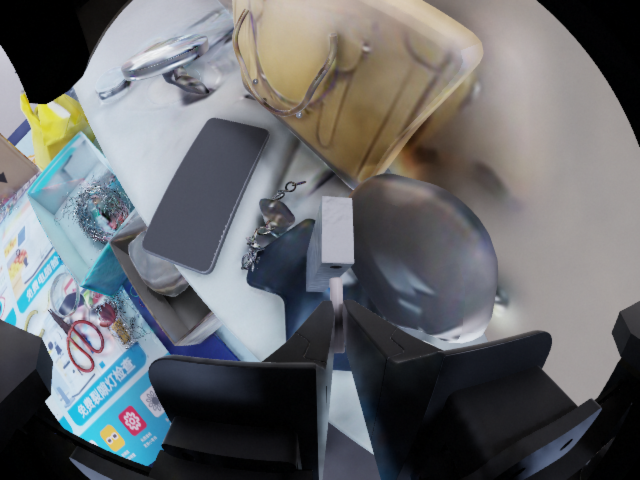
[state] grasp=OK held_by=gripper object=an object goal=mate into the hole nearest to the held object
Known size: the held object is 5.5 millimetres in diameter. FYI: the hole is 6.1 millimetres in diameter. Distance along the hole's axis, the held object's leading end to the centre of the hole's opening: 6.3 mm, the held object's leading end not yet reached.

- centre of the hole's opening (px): [336, 267]
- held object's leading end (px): [335, 278]
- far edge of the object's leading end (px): [335, 280]
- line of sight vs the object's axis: 75°
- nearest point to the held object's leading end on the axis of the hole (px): [336, 280]
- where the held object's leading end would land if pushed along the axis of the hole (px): [335, 264]

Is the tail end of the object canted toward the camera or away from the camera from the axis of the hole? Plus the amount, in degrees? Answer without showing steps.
5° toward

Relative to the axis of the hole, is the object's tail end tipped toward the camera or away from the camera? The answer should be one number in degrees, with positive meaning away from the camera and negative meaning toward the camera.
-5

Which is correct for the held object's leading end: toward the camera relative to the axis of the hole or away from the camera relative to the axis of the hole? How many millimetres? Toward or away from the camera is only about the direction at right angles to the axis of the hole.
5 mm toward

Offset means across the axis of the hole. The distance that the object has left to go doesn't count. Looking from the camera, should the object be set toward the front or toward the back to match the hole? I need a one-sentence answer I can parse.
It should be set toward the back.
